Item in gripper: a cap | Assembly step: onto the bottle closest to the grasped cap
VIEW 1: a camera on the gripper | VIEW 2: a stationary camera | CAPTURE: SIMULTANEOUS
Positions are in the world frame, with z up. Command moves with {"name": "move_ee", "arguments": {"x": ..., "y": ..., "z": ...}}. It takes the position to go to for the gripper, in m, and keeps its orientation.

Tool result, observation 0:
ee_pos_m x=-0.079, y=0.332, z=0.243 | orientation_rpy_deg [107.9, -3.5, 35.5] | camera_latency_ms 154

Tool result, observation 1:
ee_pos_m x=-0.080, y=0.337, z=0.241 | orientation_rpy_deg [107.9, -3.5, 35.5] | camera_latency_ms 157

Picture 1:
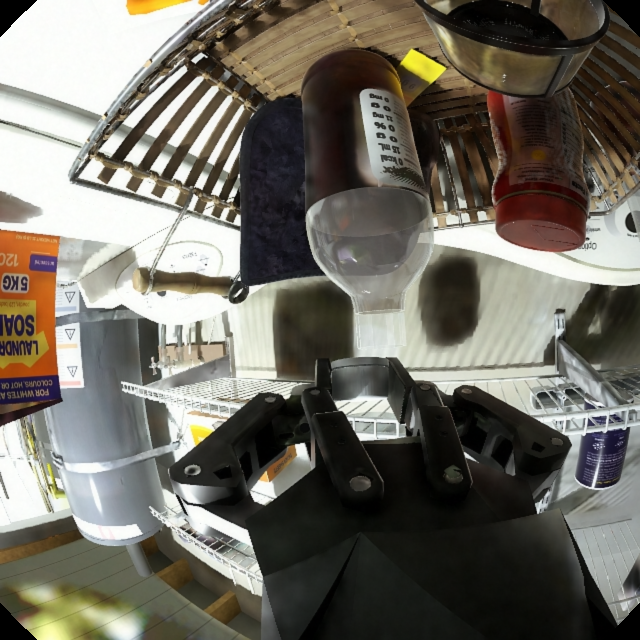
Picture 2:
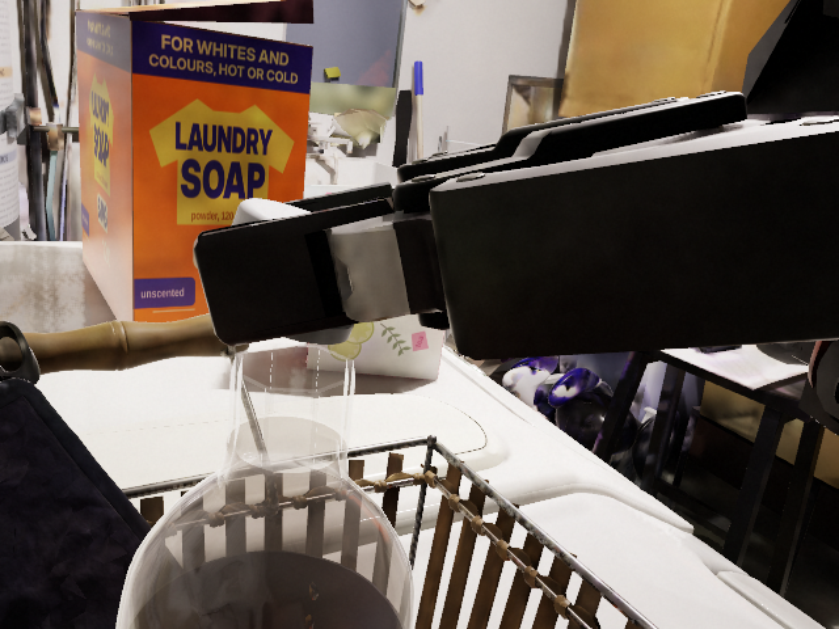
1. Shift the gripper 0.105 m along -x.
{"name": "move_ee", "arguments": {"x": -0.185, "y": 0.337, "z": 0.241}}
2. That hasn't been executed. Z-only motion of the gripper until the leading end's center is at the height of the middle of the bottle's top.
{"name": "move_ee", "arguments": {"x": -0.080, "y": 0.337, "z": 0.234}}
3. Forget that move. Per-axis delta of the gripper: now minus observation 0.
x=-0.001, y=0.005, z=-0.002
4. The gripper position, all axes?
x=-0.080, y=0.337, z=0.241
